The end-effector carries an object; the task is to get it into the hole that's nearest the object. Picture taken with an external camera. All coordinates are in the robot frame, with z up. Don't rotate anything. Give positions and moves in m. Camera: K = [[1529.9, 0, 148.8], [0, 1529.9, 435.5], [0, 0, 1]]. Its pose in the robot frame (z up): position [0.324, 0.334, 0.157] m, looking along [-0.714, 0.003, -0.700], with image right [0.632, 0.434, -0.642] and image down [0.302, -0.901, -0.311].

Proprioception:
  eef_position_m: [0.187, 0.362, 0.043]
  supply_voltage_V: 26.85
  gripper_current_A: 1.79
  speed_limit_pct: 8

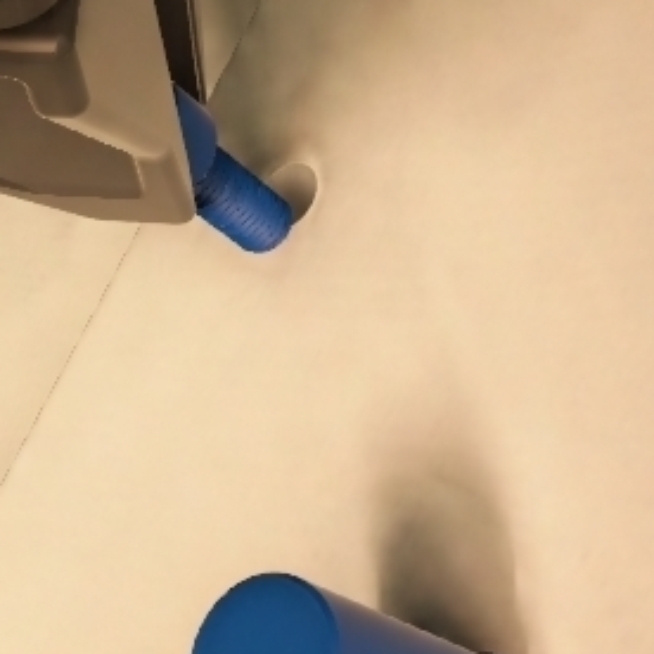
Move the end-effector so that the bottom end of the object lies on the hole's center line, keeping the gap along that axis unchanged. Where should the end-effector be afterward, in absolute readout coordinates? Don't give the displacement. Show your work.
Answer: Now at [0.187, 0.362, 0.043]
Move by [0.000, 0.005, 0.000]
x: 0.187 + 0.000 = 0.187
y: 0.362 + 0.005 = 0.367
z: 0.043 + 0.000 = 0.043
=> [0.187, 0.367, 0.043]
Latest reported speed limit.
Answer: 8%
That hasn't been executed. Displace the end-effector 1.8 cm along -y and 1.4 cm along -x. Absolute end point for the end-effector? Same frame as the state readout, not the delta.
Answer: [0.173, 0.344, 0.043]
